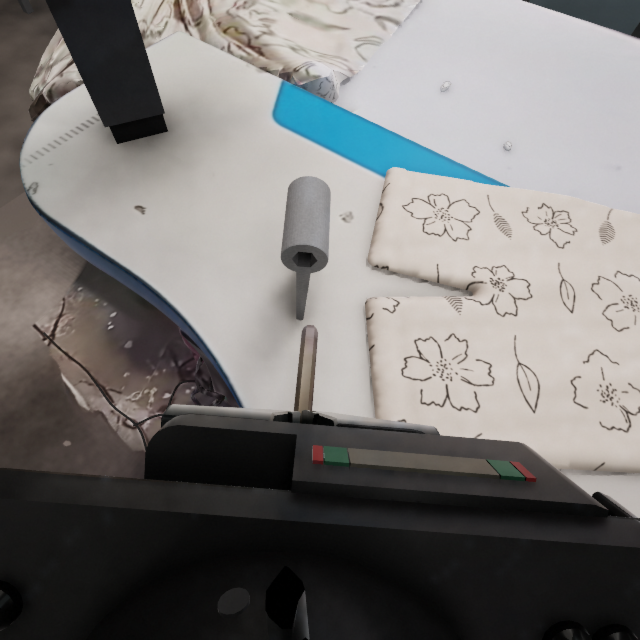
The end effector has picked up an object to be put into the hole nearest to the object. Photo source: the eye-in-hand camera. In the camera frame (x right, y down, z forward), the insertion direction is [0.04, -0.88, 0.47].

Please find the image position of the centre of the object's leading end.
[310, 327]

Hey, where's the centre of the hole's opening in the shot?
[304, 259]

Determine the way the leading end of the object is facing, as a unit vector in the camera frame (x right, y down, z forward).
[0.07, -0.87, 0.49]

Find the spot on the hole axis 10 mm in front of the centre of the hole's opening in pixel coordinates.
[303, 278]

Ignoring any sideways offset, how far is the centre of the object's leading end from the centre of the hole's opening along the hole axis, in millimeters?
32.7 mm

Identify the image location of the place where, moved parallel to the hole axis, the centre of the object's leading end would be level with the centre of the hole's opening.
[314, 263]

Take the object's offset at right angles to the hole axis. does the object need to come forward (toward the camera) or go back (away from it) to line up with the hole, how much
forward, 2.3 mm

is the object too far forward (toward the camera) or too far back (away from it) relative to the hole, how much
too far back, 2.3 mm

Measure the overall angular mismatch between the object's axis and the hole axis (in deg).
2 degrees
